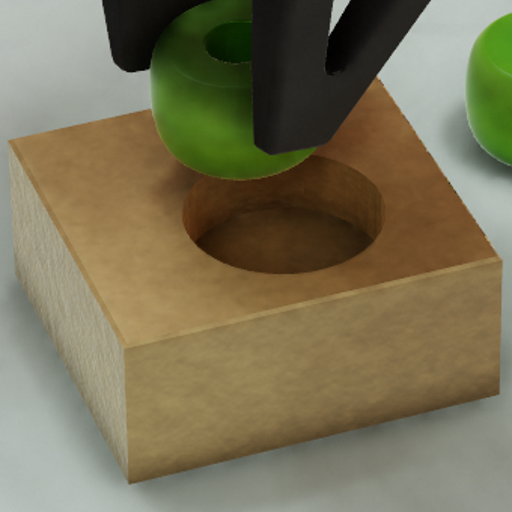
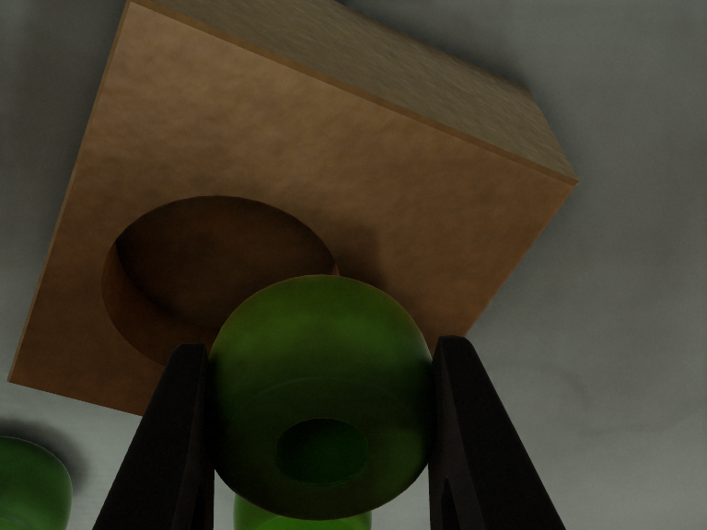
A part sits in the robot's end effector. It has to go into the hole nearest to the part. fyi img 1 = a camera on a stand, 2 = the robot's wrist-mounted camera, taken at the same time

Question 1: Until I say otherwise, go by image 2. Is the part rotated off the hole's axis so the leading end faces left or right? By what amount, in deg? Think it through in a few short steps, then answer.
Leading end at x=319, y=349
10 mm back along its center line: x=320, y=401
If it were straight, that would be at x=321, y=406
The difference has a component of 1.6 px left
At about 8.19 px/mm, that's 1.6 / 8.19 = 0.2 mm
Its back end leans asin(0.2 / 10) = 1° that way, so its leading end points right
So: 1 degree right
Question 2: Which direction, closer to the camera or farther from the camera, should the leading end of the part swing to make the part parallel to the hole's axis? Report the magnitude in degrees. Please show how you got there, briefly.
Leading end at x=319, y=349
10 mm back along its center line: x=320, y=401
If it were straight, that would be at x=321, y=406
The difference has a component of 4.1 px closer to the camera
At about 5.67 px/mm, that's 4.1 / 5.67 = 0.7 mm
Its back end leans asin(0.7 / 10) = 4° that way, so its leading end points farther from the camera
So: 4 degrees closer
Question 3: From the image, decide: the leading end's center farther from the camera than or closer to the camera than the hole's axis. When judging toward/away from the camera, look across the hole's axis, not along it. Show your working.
Image 2: leading end at x=319, y=349, hole at x=223, y=295
Image 1: leading end at x=244, y=133, hole at x=283, y=212
Let g be the gap along the axis, d the offset away from image 2's camera, and s the offset to the right in image 2
s ≈ 12.9 mm
In image 2 it looks 5.9 mm out along the axis: 0.64 g + 0.76 d - 0.07 s = 5.9
In image 1 it looks -6.0 mm across the axis (right is positive): 0.75 d - 0.66 s = -6.0
Solving: g = 6.6 mm, d = 3.4 mm
So: farther
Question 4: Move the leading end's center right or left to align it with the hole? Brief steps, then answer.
Leading end at x=319, y=349, hole at x=223, y=295
Gap along the axis ≈ 6.7 mm
Pushed straight in, it lands at x=318, y=316
Its miss has a component of 95.2 px right
Scale that way ≈ 7.36 px/mm
Offset = 95.2 / 7.36 = 12.9 mm
So: left
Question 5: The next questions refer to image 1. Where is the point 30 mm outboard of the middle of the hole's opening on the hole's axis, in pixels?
x=282, y=54
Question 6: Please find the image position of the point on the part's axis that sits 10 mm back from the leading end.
x=241, y=83
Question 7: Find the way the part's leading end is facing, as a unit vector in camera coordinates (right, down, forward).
[0.06, 0.76, 0.65]
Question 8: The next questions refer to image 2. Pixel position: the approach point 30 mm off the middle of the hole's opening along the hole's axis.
x=204, y=478
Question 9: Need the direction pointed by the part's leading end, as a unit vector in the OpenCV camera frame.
[-0.05, -0.55, 0.84]
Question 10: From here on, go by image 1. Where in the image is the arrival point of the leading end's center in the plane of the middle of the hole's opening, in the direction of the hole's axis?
x=245, y=167
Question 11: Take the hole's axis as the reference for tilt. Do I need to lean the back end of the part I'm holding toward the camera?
No.
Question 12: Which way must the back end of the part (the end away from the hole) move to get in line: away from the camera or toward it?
Away from the camera
